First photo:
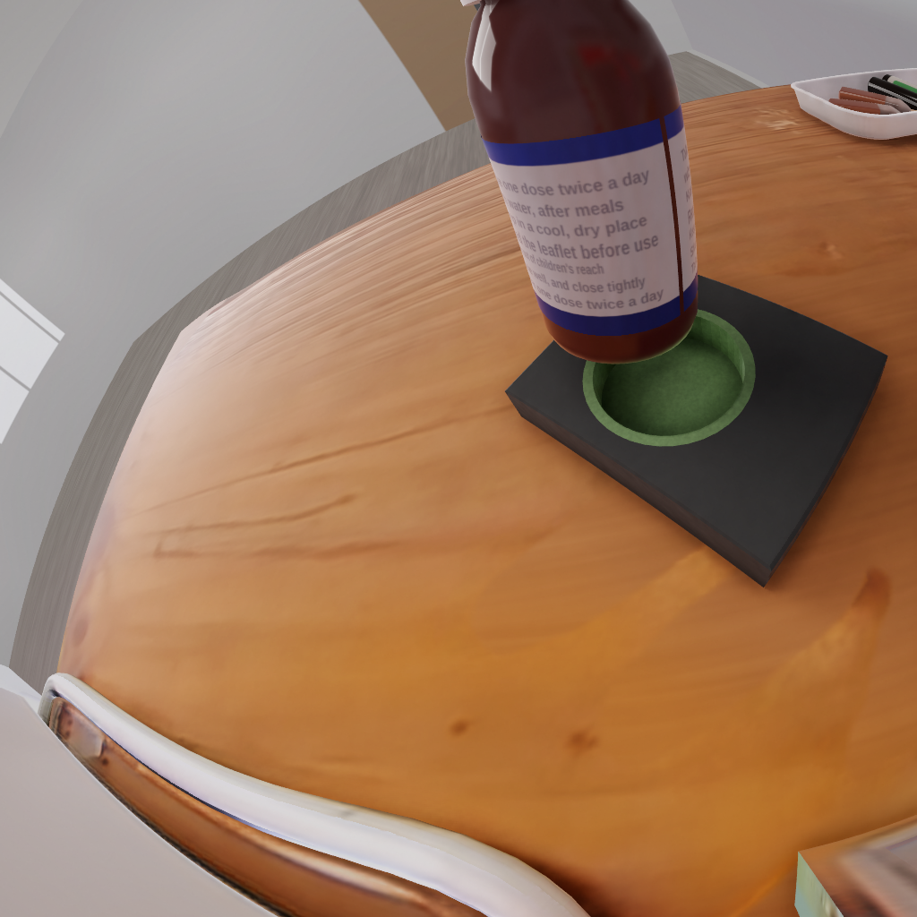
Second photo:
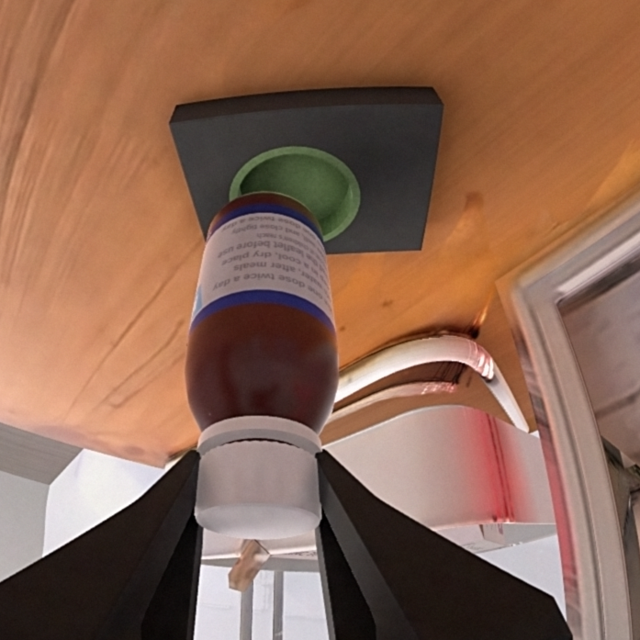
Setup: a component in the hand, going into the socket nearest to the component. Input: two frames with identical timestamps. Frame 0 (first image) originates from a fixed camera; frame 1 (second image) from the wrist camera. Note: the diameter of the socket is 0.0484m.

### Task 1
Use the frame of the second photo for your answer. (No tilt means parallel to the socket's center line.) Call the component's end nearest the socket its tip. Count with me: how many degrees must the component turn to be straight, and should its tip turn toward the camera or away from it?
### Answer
8 degrees, toward the camera.
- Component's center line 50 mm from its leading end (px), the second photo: x=262, y=329
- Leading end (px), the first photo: x=621, y=316
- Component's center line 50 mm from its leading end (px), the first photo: x=589, y=153
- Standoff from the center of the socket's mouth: 18.3 mm
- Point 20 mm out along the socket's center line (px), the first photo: x=657, y=322
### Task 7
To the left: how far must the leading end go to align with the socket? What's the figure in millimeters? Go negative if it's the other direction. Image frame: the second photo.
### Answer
-11.9
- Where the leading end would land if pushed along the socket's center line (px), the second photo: x=266, y=206
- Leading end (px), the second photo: x=265, y=236
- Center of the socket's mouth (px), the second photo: x=294, y=201
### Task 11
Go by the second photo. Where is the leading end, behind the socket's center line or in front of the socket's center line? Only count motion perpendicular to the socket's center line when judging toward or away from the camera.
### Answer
Behind
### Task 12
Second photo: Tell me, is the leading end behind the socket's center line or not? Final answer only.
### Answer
Yes
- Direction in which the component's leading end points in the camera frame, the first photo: [0.34, 0.57, 0.74]
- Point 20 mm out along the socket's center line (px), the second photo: x=295, y=234
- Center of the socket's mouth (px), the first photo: x=667, y=368
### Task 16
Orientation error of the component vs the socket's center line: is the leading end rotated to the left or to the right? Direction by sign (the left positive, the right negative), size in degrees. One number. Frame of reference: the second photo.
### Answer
1
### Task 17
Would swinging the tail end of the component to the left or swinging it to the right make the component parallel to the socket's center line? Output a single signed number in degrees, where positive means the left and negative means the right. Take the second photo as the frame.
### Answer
1
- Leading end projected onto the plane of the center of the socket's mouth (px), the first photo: x=633, y=357
